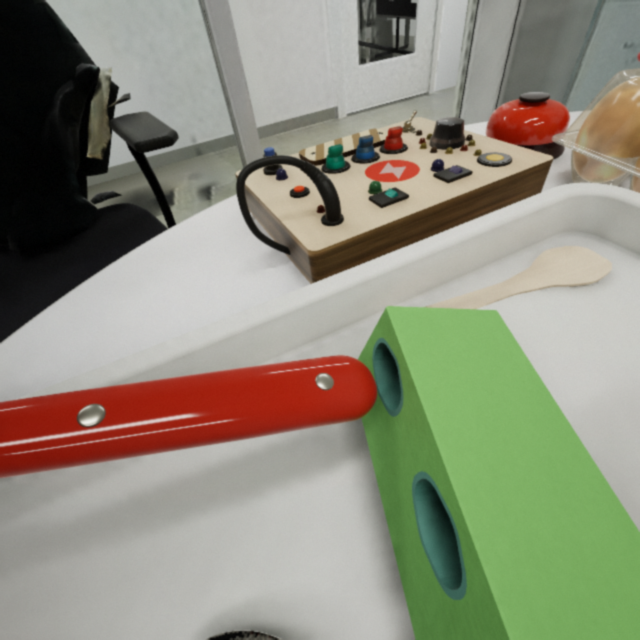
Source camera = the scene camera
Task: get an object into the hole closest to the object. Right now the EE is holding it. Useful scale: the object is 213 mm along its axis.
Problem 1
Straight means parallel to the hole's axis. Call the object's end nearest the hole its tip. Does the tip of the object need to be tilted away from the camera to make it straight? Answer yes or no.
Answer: no

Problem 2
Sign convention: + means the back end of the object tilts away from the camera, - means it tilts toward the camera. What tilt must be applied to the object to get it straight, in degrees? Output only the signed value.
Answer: +6

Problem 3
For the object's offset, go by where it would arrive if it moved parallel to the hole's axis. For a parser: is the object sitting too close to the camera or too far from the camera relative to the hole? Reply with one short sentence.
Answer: It is too far from the camera.

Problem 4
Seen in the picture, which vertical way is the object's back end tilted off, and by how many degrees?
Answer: Down, 6°

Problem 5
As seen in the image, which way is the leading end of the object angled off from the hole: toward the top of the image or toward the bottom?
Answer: top

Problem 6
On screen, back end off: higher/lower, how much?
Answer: Lower, 6°

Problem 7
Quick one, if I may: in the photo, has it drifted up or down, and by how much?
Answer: Down, 1.9 mm
